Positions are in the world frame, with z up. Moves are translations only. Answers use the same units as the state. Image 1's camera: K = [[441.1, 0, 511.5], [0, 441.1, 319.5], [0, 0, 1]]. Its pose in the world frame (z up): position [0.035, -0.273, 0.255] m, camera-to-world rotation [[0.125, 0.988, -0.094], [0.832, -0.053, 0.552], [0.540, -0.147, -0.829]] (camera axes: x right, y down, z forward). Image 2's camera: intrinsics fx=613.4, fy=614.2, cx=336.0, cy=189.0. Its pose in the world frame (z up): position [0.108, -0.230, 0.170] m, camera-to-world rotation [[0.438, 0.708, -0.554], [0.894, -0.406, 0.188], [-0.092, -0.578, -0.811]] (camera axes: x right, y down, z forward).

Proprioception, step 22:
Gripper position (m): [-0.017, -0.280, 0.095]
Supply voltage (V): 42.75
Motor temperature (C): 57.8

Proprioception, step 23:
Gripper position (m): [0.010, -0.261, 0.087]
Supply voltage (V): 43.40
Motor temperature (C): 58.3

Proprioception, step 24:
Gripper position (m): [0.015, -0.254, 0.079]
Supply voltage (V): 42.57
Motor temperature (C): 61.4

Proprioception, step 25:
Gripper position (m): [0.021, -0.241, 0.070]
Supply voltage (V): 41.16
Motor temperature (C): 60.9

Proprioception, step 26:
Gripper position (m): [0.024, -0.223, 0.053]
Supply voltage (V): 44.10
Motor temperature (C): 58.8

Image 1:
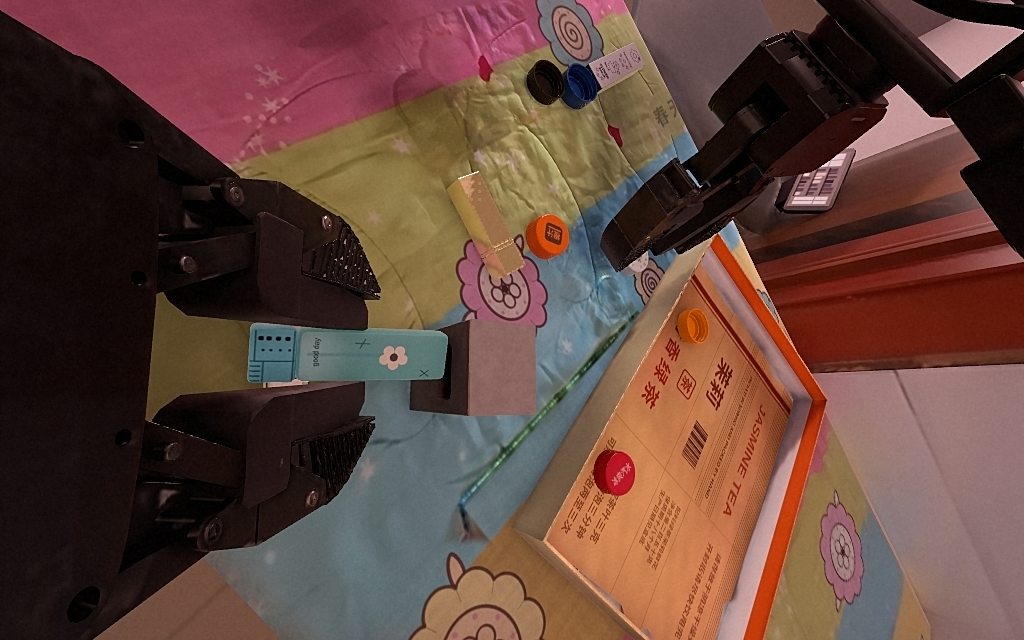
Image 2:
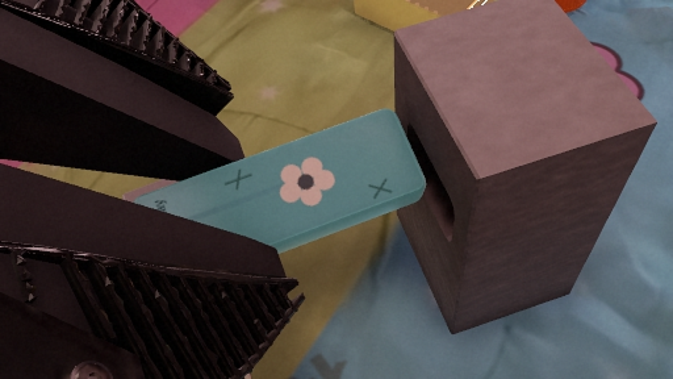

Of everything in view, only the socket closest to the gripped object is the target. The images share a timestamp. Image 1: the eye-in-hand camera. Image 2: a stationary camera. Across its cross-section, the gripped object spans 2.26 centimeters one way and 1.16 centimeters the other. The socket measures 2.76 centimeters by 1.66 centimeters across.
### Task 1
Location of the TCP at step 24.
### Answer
[0.015, -0.254, 0.079]

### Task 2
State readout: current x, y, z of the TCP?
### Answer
[0.024, -0.223, 0.053]

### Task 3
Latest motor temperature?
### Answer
58.8 C
